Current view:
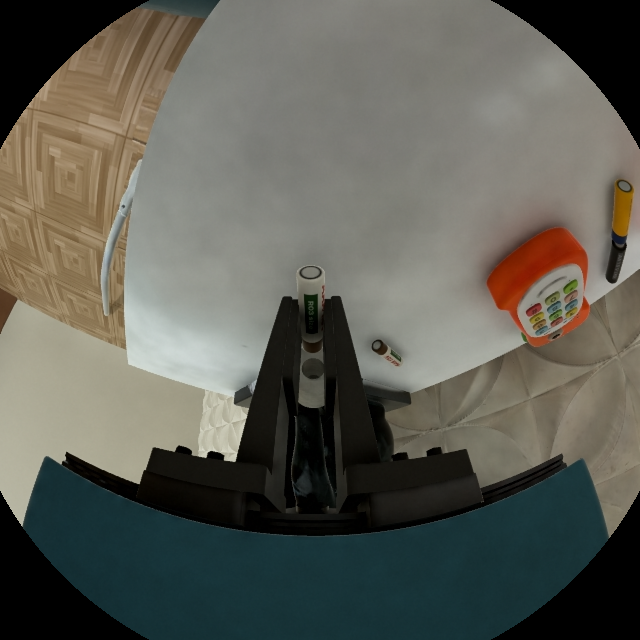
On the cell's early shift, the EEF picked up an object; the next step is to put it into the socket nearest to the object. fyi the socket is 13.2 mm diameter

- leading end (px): (312, 346)
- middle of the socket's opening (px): (313, 368)
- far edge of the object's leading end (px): (312, 338)
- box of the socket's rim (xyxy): [301, 358, 324, 379]
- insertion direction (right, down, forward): [-0.01, 0.56, 0.83]
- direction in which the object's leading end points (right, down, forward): [0.00, 0.67, 0.74]
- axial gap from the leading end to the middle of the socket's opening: 26.4 mm
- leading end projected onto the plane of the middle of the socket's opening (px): (313, 368)

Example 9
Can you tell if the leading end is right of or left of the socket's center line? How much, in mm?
right, 0.1 mm

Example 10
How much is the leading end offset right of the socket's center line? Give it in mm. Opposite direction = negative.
0.1

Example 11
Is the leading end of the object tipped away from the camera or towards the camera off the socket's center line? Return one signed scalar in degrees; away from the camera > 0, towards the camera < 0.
-7
